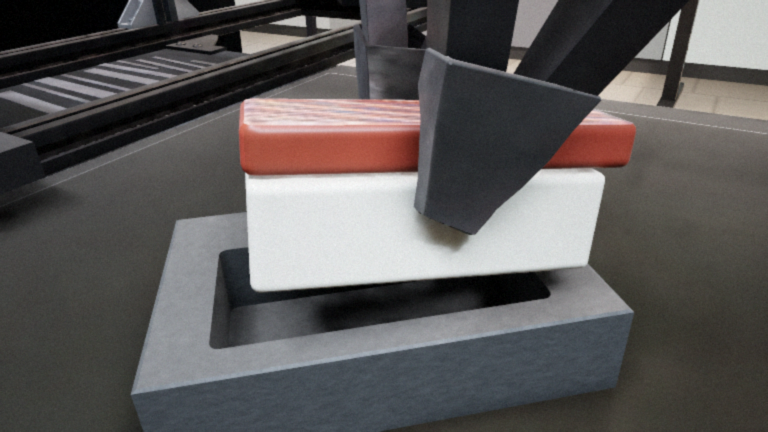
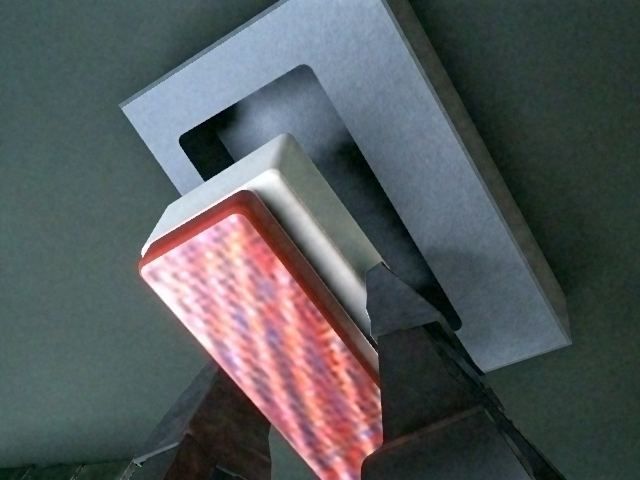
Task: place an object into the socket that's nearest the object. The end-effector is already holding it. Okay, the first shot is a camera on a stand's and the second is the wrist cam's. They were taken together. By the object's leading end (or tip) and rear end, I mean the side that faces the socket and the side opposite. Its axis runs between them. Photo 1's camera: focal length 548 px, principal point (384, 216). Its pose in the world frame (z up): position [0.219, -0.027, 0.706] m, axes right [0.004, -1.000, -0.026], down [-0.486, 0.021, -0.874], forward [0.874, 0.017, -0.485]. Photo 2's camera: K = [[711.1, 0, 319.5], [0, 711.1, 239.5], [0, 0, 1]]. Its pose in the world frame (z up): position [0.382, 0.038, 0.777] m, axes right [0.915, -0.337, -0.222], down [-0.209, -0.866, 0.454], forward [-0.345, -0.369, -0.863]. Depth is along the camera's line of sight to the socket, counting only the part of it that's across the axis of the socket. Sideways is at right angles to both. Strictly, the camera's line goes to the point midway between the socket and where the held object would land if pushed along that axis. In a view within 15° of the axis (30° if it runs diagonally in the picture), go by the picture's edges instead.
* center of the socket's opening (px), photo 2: (322, 234)
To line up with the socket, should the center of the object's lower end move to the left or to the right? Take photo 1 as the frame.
left
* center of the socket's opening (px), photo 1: (373, 272)
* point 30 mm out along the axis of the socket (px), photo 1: (368, 153)
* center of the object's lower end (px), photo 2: (317, 285)
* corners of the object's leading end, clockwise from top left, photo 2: (164, 205), (289, 126), (457, 358), (339, 412)
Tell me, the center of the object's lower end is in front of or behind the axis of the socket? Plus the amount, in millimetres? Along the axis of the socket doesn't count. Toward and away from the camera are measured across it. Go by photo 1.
in front, 2.4 mm
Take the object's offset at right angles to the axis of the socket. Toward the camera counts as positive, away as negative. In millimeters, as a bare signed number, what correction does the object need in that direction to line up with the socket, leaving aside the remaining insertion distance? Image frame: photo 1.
-2.4
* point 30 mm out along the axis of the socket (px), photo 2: (289, 302)
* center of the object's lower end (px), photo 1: (409, 245)
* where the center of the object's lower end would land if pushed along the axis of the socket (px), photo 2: (325, 266)
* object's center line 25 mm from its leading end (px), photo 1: (417, 135)
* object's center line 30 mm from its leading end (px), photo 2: (303, 370)
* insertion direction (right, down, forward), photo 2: [0.22, -0.45, 0.86]
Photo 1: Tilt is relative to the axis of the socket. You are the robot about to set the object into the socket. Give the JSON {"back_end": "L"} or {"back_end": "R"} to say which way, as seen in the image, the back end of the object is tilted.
{"back_end": "R"}
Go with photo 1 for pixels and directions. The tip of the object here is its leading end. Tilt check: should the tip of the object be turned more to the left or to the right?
right
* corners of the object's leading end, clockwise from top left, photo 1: (247, 223), (516, 210), (590, 270), (250, 296)
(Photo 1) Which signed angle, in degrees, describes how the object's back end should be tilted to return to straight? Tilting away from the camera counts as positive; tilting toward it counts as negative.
-7°
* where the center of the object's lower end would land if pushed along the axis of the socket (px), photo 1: (409, 277)
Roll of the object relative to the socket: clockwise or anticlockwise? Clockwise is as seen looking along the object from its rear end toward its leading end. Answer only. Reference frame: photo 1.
anticlockwise
